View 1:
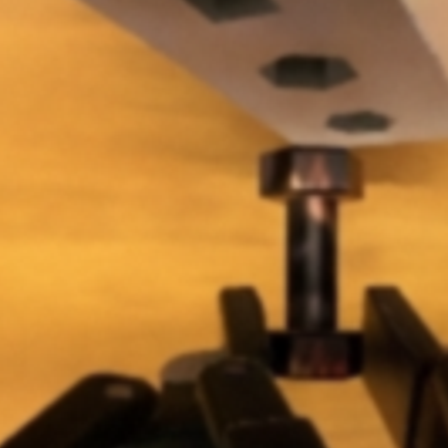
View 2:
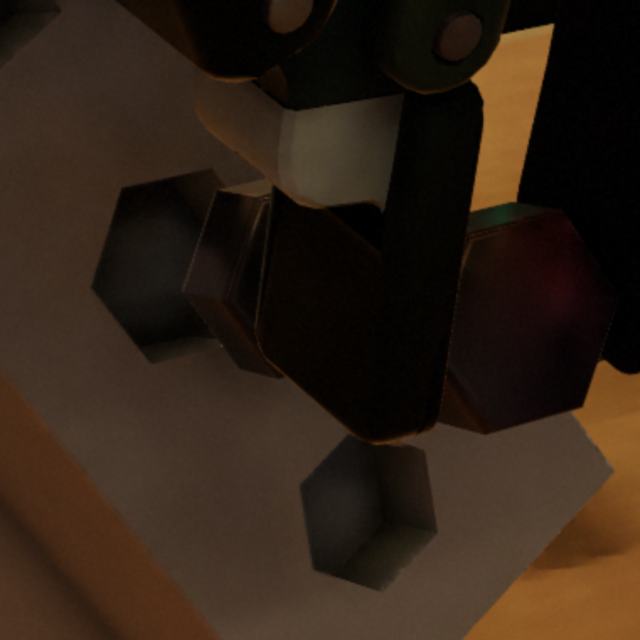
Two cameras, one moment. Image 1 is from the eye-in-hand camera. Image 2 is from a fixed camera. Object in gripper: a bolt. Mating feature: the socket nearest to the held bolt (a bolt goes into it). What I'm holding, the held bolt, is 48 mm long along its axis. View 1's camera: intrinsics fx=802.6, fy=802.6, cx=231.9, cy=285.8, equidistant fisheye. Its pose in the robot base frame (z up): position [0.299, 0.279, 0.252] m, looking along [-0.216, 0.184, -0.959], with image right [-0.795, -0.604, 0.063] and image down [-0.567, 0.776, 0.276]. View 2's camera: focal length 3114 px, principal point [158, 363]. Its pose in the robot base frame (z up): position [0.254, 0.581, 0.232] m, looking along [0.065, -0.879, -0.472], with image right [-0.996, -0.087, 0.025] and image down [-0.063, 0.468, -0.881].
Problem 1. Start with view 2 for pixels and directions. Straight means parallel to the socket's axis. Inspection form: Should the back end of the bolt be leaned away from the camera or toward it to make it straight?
The back end should be leaned 2° toward the camera.

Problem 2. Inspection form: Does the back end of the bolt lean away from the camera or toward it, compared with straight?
The back end leans 2° away from the camera.

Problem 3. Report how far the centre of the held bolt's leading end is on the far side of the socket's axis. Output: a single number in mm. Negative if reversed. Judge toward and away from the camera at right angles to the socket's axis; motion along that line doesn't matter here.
0.6

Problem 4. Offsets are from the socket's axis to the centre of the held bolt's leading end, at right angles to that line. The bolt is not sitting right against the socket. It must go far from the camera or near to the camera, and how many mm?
Near to the camera, by 0.6 mm.

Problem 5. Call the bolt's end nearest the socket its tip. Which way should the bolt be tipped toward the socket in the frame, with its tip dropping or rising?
dropping

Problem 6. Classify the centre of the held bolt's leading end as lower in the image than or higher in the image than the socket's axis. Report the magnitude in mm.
higher, 0.5 mm
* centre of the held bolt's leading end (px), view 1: [312, 151]
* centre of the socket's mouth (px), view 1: [308, 73]
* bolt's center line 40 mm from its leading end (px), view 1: [311, 338]
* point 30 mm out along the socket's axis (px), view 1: [308, 205]
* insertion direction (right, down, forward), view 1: [0.02, -0.99, 0.10]
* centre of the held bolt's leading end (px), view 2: [265, 267]
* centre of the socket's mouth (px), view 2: [181, 265]
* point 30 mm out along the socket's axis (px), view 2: [316, 275]
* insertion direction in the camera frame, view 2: [-0.47, -0.06, 0.88]
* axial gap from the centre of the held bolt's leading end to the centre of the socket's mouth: 18.2 mm
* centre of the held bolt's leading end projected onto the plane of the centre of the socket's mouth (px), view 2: [186, 262]
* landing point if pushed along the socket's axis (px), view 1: [311, 73]

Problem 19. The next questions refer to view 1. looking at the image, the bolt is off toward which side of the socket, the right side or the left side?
the right side
